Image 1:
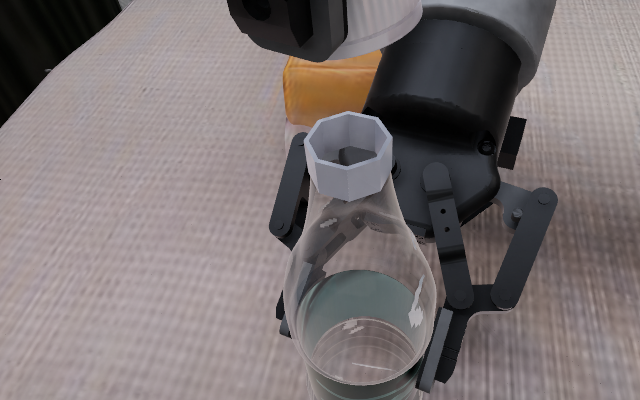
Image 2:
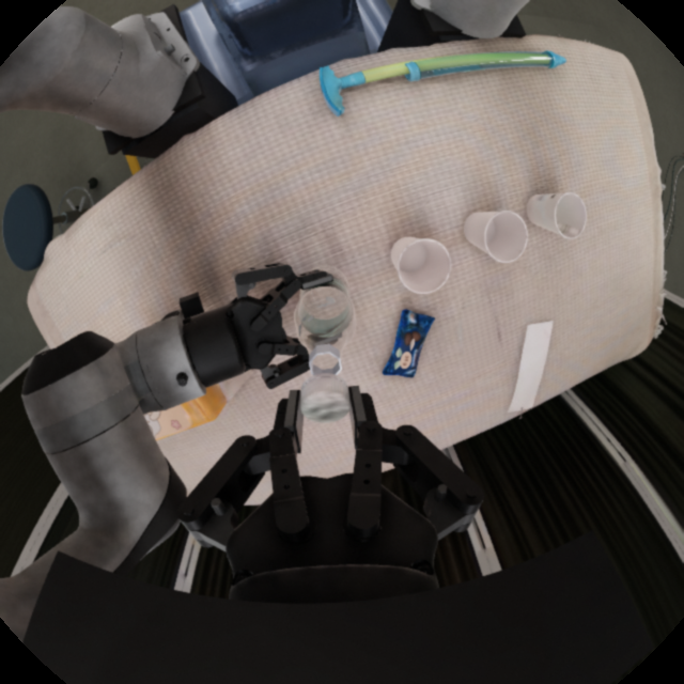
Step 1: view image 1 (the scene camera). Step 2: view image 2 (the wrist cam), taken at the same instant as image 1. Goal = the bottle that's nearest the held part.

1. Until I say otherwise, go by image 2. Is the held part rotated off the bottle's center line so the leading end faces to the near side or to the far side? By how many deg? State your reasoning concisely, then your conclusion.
If it were straight, the held part would be seen about 36° from end-on
It's seen about 48° from end-on
Its rear end leans 48 - 36 = 12° to the far side, so its leading end points to the near side
Answer: Near side, 12°
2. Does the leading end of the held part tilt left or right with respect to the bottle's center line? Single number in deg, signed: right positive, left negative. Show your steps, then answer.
Leading end at (324, 389)
10 mm back along its center line: (325, 401)
If it were straight, that would be at (324, 398)
The difference has a component of 0.5 px right
At about 1.57 px/mm, that's 0.5 / 1.57 = 0.3 mm
Its rear end leans asin(0.3 / 10) = 2° that way, so its leading end points left
Answer: -2
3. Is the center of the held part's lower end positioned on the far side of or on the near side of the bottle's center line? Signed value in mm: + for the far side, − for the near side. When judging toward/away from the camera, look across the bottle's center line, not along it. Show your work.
Image 2: leading end at (324, 389), bottle at (325, 366)
Image 1: leading end at (356, 26), bottle at (347, 138)
Let g be the gap along the axis, d the offset away from image 2's camera, and s the offset to the right in image 2
s ≈ -0.5 mm
In image 2 it looks 15.6 mm out along the axis: 0.52 g + 0.85 d = 15.6
In image 1 it looks 26.4 mm out along the axis: 0.76 g + 0.38 d - 0.54 s = 26.4
Solving: g = 36.3 mm, d = -3.9 mm
Answer: -3.9
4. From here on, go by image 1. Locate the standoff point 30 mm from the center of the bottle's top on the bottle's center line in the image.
(341, 48)
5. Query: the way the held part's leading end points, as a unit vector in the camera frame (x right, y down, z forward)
[0.28, 0.71, 0.65]
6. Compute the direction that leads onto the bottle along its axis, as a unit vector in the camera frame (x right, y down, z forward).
[0.09, 0.67, 0.74]
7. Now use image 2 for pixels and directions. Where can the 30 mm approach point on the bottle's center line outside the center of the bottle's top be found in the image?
(325, 388)
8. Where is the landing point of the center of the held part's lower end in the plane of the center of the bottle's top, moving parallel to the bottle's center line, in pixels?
(324, 361)
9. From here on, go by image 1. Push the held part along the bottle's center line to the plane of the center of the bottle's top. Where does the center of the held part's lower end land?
(360, 142)
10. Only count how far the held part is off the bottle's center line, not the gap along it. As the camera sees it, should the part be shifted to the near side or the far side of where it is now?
the far side
